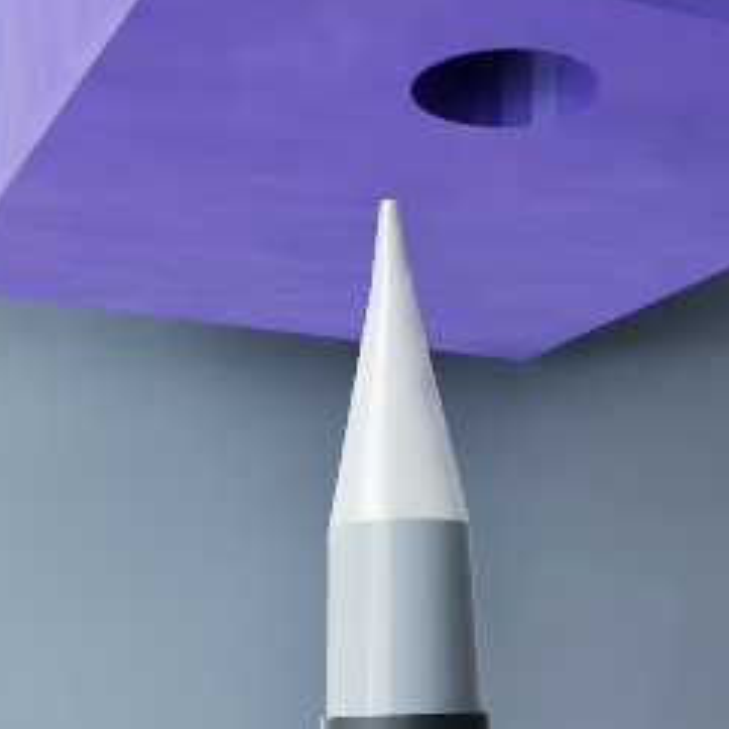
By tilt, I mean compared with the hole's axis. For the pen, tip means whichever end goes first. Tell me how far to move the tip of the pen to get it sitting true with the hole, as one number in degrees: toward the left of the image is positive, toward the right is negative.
-2°
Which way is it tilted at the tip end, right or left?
left
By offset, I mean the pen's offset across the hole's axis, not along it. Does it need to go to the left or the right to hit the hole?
right
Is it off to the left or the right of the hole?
left
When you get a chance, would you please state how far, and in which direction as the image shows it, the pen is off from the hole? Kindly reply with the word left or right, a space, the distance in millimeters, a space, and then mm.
left 5.5 mm
